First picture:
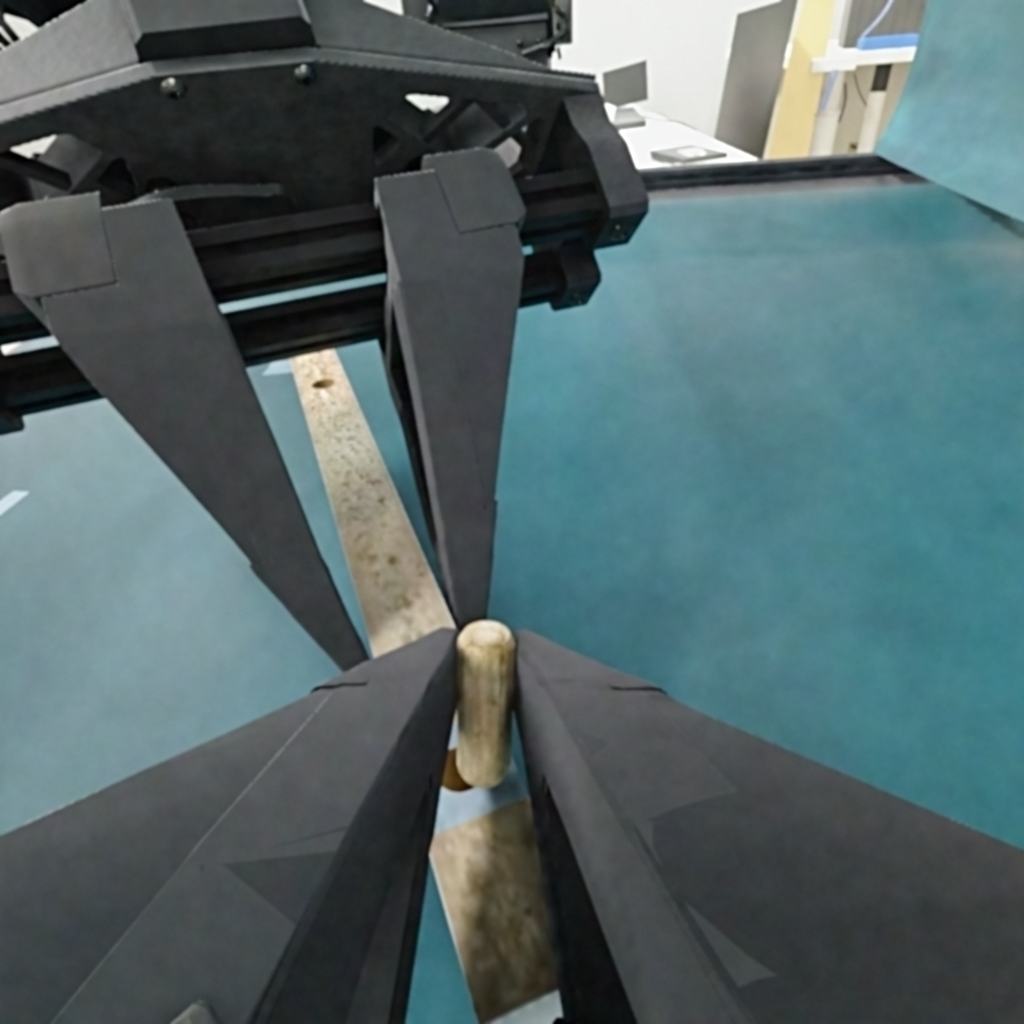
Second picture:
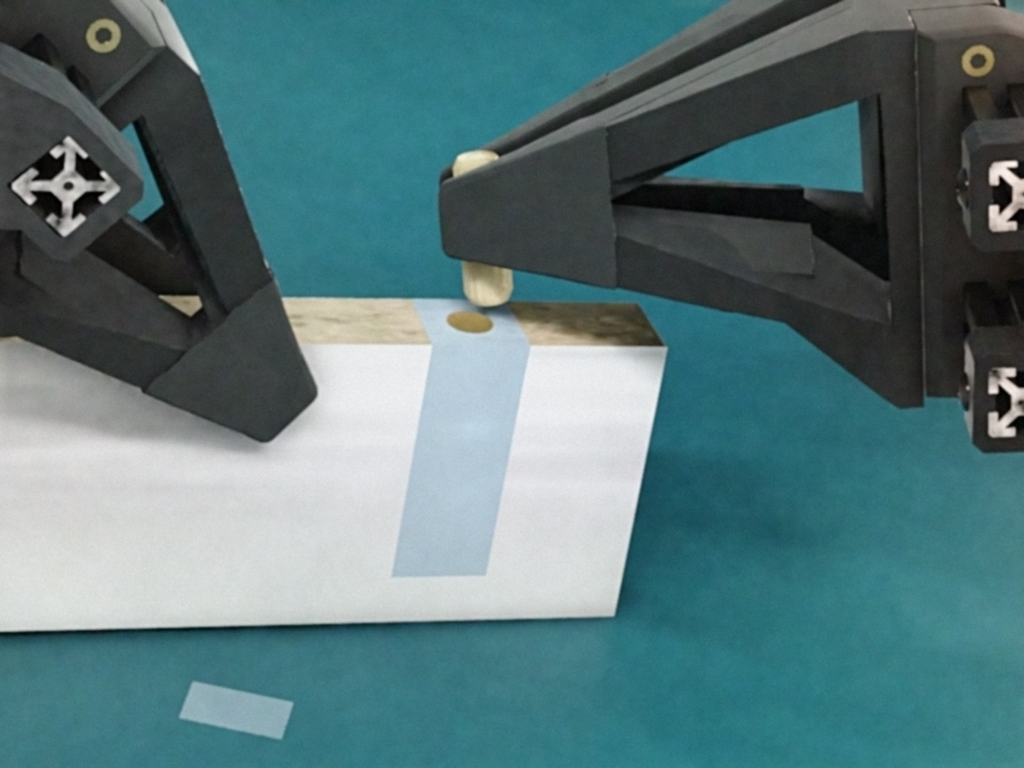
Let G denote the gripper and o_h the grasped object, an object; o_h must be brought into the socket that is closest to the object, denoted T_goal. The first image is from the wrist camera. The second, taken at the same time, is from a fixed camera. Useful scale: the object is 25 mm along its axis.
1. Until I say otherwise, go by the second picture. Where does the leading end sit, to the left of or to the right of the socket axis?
Right
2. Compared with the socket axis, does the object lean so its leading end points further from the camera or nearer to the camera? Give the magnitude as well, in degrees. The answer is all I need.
Nearer, 6 degrees
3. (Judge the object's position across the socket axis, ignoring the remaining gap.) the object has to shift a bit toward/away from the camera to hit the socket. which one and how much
toward, 3.9 mm
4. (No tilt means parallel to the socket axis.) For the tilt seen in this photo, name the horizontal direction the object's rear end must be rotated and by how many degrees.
Right, 13°
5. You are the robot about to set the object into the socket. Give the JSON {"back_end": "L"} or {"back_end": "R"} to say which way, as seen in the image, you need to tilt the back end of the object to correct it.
{"back_end": "R"}
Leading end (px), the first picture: (483, 771)
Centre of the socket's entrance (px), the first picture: (461, 768)
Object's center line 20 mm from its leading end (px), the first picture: (485, 663)
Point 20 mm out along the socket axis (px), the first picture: (444, 687)
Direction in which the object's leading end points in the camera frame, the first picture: [-0.03, 0.92, 0.40]
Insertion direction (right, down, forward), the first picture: [0.07, 0.80, 0.59]
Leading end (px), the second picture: (489, 299)
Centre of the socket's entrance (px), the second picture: (469, 322)
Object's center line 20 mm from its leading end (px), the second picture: (479, 184)
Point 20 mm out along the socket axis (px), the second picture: (485, 213)
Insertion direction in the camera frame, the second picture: [-0.13, 0.87, 0.47]
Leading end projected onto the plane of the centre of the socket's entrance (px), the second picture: (487, 314)
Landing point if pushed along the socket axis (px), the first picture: (485, 782)
